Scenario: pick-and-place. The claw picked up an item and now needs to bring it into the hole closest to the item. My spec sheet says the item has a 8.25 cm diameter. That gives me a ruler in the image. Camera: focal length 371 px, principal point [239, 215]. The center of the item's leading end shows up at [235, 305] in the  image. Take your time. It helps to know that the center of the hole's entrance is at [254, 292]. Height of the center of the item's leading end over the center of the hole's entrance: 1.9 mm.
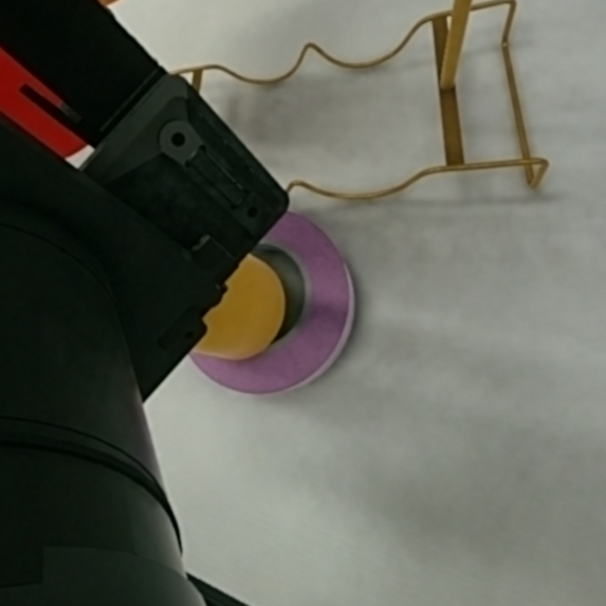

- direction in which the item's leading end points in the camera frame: [0.38, 0.36, 0.85]
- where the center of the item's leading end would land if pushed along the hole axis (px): [236, 305]
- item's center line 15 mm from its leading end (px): [228, 302]
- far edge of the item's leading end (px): [196, 286]

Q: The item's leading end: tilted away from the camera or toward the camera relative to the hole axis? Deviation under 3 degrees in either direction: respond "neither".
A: neither

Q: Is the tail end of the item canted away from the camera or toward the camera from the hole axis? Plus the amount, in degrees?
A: 1 degree away

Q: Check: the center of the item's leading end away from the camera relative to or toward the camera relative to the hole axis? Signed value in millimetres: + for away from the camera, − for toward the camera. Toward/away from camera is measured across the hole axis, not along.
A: 10
